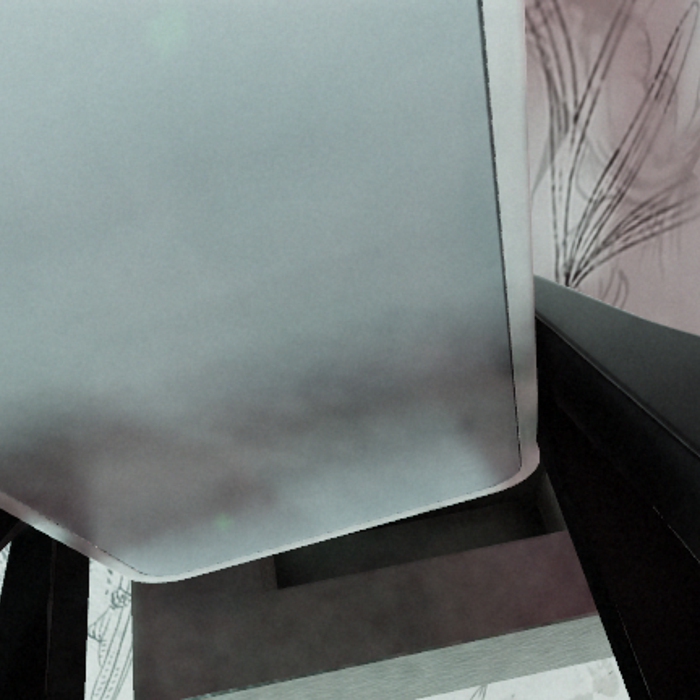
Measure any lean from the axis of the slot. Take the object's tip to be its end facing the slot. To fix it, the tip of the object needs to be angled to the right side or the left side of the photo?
It needs to be angled to the left side.
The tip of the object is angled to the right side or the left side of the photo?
It is angled to the right side.
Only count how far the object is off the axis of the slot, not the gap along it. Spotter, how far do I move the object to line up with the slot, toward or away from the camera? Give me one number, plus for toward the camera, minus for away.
-7.5 mm
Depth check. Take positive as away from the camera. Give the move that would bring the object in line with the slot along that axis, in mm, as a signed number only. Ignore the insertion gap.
+7.5
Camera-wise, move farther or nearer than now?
Farther
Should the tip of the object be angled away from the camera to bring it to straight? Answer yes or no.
no
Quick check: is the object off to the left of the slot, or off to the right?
It's off to the left.
